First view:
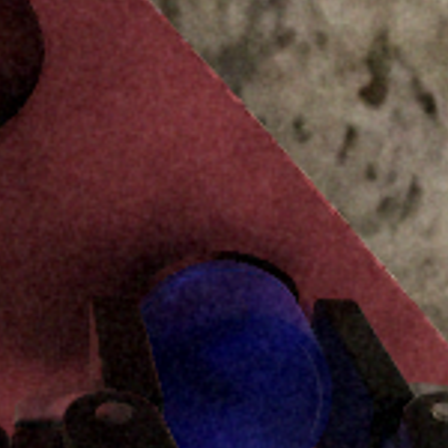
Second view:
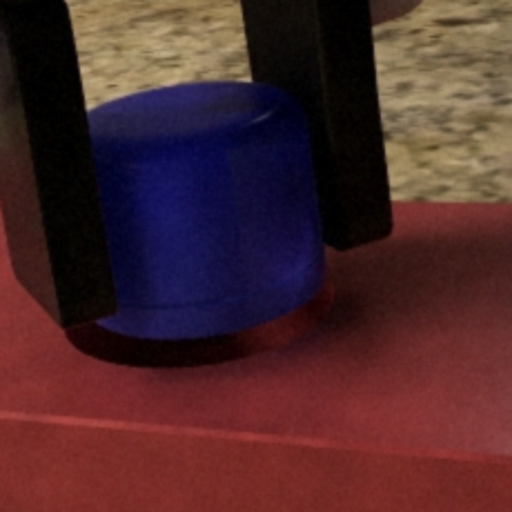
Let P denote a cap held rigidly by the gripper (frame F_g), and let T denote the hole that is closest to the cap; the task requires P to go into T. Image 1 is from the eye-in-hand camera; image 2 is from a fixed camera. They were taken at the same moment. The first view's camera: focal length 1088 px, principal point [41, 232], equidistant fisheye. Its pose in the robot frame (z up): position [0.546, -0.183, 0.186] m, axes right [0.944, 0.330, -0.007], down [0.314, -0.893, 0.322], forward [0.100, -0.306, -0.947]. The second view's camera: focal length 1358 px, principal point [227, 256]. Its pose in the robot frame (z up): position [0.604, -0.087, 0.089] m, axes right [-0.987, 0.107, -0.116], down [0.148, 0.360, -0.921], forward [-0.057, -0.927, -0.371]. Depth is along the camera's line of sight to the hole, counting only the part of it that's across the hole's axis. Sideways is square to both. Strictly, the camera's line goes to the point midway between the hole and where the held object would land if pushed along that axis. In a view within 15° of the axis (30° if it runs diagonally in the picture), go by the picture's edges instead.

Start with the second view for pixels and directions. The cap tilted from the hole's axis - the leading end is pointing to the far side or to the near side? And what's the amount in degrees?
0°
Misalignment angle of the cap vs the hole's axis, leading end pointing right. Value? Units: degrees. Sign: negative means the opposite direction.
1
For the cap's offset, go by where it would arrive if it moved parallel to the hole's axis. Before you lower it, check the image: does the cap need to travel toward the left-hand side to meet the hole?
Yes
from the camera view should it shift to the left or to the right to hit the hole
to the left
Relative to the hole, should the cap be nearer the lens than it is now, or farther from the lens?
Farther
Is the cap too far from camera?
No
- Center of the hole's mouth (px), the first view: [217, 347]
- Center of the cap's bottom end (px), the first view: [215, 345]
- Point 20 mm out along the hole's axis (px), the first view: [235, 401]
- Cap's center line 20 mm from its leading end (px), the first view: [235, 402]
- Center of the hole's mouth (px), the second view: [198, 305]
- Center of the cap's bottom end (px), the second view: [206, 286]
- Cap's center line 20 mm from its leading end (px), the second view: [183, 135]
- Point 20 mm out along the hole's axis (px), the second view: [178, 157]
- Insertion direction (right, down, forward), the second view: [0.12, 0.92, 0.37]
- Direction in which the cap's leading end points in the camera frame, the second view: [0.13, 0.92, 0.37]
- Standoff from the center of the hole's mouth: 3.0 mm
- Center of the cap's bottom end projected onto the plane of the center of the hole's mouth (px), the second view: [209, 308]
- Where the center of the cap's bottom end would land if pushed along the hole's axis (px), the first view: [213, 338]
